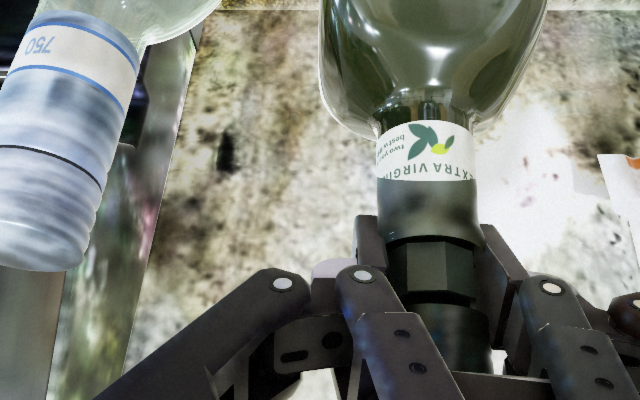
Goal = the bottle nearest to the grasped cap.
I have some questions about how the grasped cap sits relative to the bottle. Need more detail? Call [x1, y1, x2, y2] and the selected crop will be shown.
[350, 210, 540, 400]
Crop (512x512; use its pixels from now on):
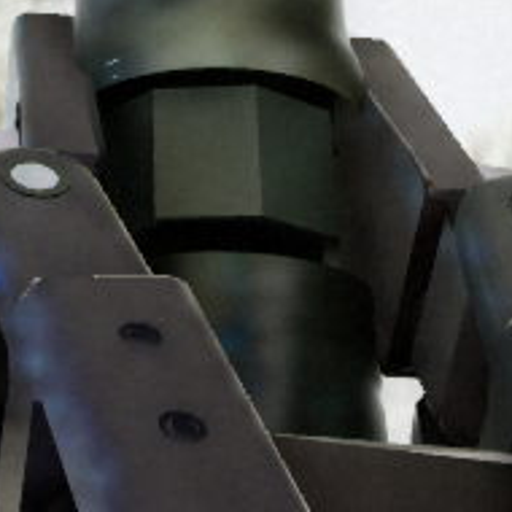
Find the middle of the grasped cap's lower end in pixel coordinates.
x=215, y=299
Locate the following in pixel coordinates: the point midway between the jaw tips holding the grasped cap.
x=190, y=98
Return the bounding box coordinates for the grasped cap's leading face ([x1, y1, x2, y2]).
[62, 251, 374, 339]
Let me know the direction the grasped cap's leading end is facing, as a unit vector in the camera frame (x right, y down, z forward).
[0.06, -0.88, 0.48]
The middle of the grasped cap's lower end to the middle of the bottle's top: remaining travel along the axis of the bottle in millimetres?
3.4 mm
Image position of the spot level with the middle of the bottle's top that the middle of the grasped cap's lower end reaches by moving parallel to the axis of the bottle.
x=214, y=266
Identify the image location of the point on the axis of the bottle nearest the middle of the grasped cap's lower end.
x=216, y=290
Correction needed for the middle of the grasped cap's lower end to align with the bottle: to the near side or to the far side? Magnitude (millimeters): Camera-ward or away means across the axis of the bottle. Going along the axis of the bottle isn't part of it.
3.1 mm to the near side
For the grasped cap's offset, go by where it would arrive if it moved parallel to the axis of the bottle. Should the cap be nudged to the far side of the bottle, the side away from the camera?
No
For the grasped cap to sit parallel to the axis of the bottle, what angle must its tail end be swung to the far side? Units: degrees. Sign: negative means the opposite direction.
0
